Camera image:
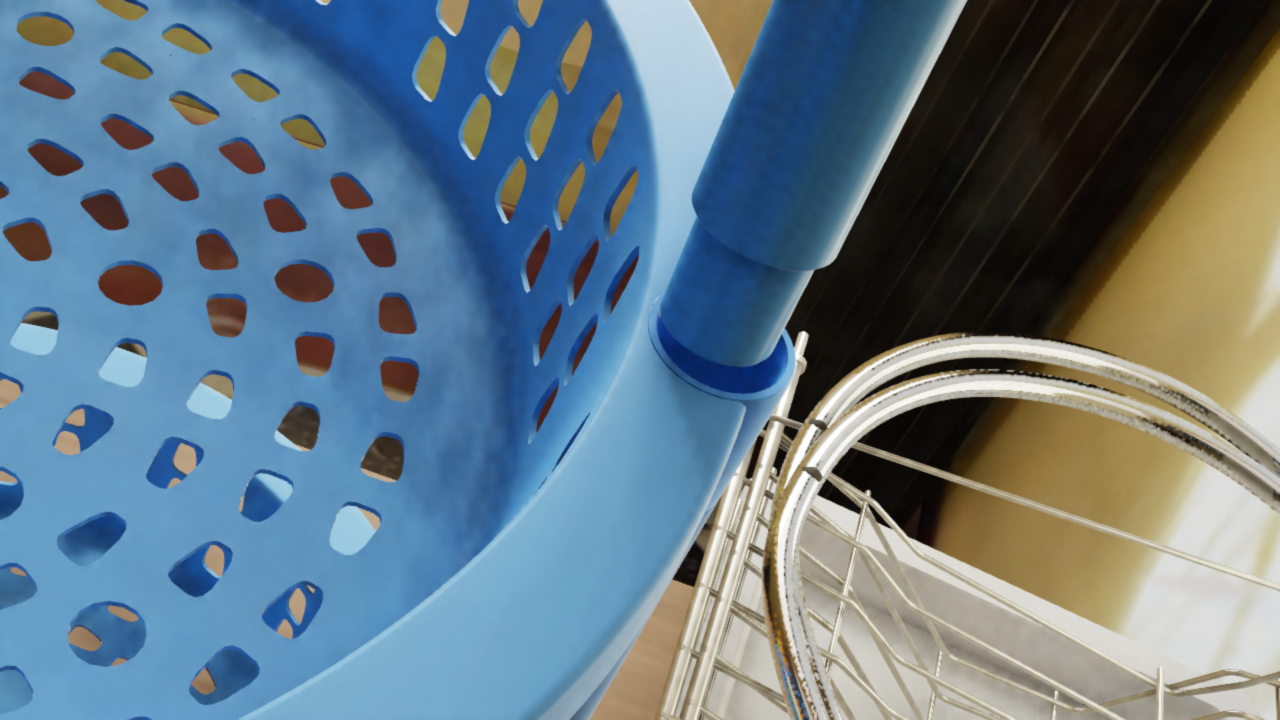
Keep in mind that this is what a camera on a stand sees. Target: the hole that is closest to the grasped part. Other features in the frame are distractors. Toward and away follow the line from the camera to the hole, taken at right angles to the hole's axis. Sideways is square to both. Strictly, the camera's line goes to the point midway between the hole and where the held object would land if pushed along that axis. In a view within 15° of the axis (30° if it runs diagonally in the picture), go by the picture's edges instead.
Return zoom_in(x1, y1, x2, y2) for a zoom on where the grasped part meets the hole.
zoom_in(510, 0, 1000, 490)
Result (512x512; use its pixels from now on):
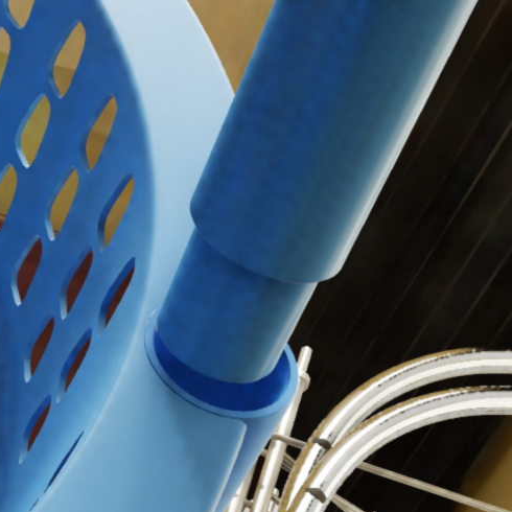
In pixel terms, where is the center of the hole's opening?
(222, 354)
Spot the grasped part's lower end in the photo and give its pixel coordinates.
(214, 343)
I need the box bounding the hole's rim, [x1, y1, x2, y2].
[155, 302, 288, 409]
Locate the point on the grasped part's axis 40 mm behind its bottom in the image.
(333, 87)
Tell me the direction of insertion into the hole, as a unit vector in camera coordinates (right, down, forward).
[-0.30, 0.65, 0.70]
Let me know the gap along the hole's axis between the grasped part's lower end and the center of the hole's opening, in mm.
2.0 mm
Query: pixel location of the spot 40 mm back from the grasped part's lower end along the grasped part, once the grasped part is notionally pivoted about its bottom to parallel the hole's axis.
(330, 117)
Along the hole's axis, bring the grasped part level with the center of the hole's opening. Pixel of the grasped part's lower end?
(210, 353)
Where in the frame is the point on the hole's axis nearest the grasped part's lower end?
(227, 344)
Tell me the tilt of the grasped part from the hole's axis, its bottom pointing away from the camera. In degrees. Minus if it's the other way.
-10.2
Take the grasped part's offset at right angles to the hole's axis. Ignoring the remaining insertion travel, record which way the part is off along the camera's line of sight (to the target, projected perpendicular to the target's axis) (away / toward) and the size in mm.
Toward, 0.9 mm
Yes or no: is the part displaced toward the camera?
Yes
